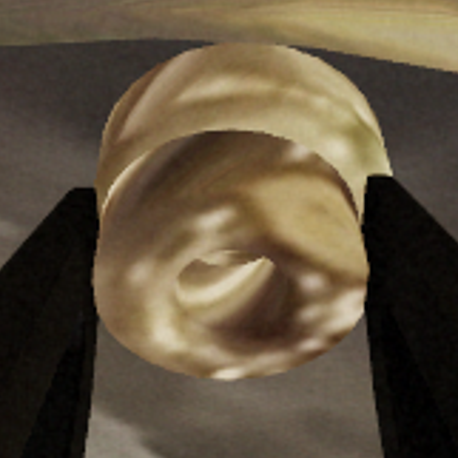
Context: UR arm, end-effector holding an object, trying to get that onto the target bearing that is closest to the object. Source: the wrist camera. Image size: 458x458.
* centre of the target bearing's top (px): (244, 211)
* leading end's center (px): (230, 229)
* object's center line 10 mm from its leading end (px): (231, 290)
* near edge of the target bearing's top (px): (239, 85)
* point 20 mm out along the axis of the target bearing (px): (250, 337)
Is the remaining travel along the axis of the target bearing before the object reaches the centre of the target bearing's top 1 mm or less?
yes
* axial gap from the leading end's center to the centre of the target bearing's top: 0.9 mm
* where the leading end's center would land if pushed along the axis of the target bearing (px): (229, 224)
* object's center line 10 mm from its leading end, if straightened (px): (231, 288)
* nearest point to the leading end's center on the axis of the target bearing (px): (244, 216)
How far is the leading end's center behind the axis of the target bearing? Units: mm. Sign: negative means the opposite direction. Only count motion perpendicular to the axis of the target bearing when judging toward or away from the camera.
2.2
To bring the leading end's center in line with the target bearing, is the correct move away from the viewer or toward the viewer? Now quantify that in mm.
toward, 2.2 mm
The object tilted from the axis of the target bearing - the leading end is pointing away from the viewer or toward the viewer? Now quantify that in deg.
toward, 2 degrees
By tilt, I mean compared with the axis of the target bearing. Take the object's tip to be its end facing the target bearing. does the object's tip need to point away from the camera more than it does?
yes
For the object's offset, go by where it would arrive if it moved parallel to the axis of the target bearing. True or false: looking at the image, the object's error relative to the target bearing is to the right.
False
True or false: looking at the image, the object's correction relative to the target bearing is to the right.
True
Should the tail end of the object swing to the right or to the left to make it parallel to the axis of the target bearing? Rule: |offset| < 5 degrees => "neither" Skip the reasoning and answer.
neither
